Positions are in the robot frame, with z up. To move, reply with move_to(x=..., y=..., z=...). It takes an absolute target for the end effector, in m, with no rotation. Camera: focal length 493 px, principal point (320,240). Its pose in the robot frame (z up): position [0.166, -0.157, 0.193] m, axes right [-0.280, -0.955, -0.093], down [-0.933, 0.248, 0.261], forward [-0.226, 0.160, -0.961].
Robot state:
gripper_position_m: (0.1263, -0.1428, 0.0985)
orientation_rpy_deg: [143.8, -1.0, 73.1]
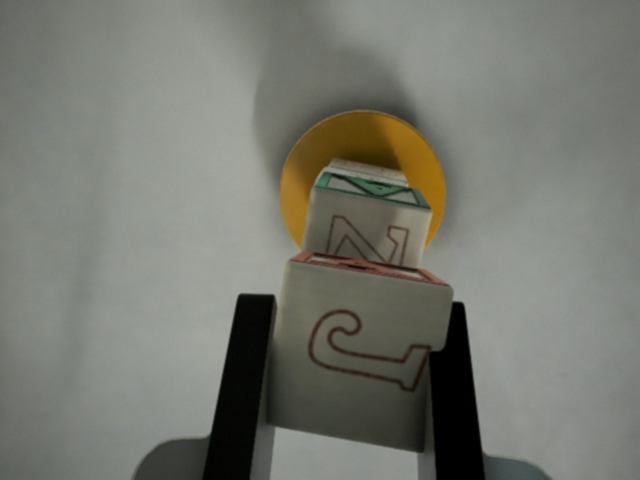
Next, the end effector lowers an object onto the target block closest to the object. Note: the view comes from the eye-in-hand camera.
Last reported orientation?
[143.8, -1.0, 73.1]
